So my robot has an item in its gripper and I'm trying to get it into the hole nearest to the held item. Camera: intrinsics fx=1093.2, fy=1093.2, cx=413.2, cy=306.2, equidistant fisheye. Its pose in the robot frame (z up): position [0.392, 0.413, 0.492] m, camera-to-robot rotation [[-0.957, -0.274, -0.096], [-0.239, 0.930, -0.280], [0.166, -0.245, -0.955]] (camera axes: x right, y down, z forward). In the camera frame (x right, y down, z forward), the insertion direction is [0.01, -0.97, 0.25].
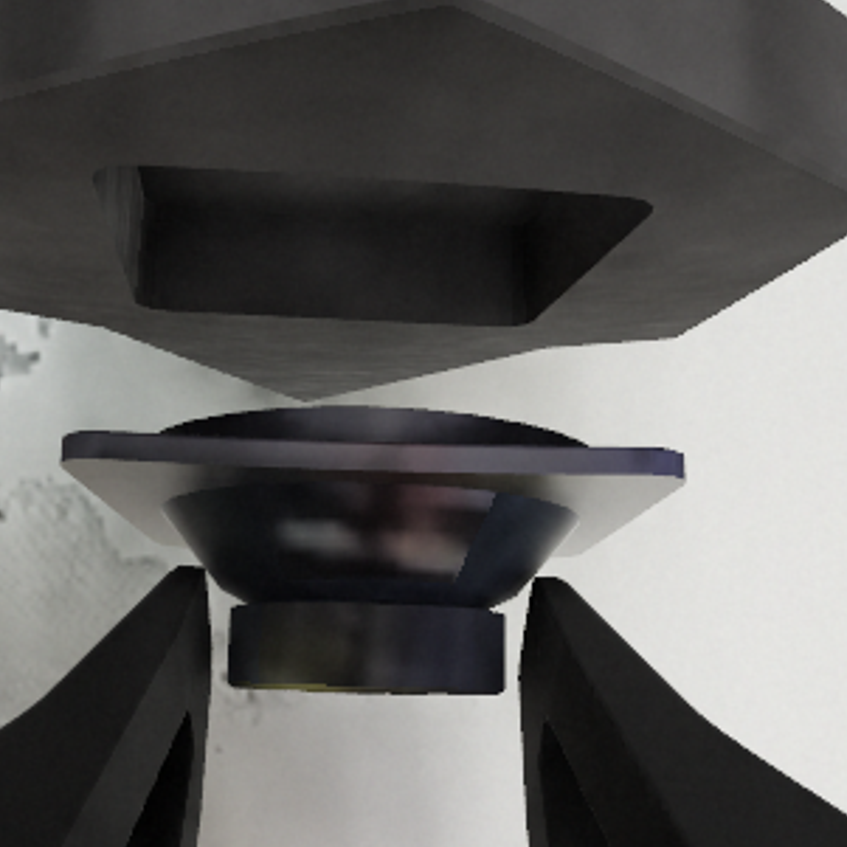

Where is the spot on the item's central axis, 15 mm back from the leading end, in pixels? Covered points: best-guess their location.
(368, 599)

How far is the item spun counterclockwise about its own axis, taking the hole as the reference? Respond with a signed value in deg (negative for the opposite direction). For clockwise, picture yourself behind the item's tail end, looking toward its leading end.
6

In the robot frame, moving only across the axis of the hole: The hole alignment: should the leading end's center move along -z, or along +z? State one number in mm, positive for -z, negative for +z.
5.6

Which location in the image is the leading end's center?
(371, 455)

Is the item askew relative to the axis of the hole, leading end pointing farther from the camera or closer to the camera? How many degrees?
6 degrees farther

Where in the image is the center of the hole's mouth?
(354, 263)

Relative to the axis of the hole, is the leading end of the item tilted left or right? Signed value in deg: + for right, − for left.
1

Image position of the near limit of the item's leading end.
(376, 394)

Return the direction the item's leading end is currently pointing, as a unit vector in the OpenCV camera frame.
[0.02, -0.94, 0.35]

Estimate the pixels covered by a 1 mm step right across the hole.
8.8

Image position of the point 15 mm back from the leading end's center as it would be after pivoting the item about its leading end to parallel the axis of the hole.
(369, 599)

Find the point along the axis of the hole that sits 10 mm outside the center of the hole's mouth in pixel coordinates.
(352, 349)

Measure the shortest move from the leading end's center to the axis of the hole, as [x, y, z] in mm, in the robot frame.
[1.7, 0.4, -5.6]

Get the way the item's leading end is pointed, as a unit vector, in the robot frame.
[0.21, -0.97, -0.10]

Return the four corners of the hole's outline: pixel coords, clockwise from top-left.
(86, 162), (666, 200), (525, 328), (137, 309)

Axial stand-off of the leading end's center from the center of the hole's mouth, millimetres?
22.4 mm

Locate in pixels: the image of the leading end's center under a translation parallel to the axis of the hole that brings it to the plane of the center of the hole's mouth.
(376, 250)

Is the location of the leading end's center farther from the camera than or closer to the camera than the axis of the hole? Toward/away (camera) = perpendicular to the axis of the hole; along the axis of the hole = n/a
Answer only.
Closer

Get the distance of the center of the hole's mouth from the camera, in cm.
12.4 cm

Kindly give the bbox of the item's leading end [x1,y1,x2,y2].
[146, 394, 597, 496]

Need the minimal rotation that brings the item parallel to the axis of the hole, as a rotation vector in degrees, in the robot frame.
[-6, -1, 1]
